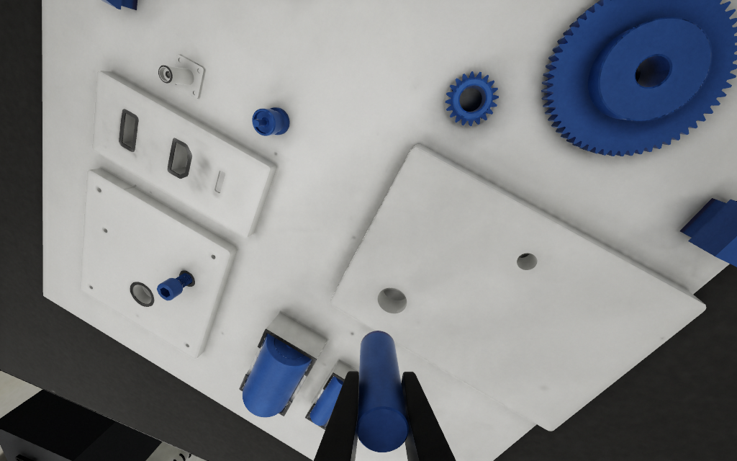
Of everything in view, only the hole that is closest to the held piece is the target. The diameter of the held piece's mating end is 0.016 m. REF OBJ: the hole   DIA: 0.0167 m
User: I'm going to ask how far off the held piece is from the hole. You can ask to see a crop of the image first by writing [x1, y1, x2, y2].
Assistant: [260, 231, 490, 461]
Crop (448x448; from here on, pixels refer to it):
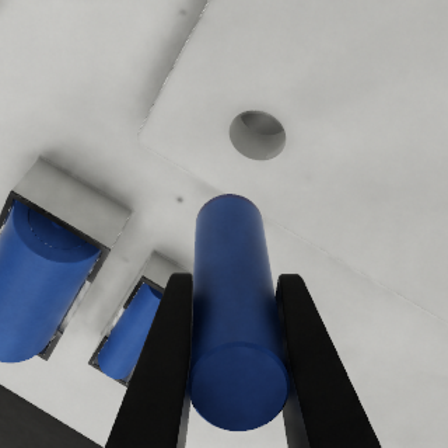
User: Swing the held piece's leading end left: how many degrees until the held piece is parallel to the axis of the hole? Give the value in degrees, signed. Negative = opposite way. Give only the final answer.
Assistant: -11
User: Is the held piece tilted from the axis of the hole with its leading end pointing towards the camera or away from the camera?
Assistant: away
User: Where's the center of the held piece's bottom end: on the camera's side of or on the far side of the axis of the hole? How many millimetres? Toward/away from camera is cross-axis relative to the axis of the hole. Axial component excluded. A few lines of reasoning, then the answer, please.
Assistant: Leading end at (229, 224), hole at (257, 136)
Gap along the axis ≈ 38.2 mm
Pushed straight in, it lands at (257, 136)
Its miss has a component of 0.2 px towards the camera
Scale that way ≈ 2.87 px/mm
Offset = 0.2 / 2.87 = 0.1 mm
So: camera's side, 0.1 mm
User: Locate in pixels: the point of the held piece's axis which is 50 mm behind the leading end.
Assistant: (240, 387)
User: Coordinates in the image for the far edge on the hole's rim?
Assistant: (249, 158)
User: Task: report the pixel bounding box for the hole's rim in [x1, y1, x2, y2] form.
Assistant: [229, 110, 285, 160]
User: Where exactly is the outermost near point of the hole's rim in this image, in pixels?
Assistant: (264, 112)
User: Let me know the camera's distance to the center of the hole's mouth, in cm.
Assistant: 18.7 cm
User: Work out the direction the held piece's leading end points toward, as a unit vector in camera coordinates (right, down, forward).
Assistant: [-0.01, -0.15, 0.99]
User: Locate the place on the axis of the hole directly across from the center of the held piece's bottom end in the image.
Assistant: (228, 224)
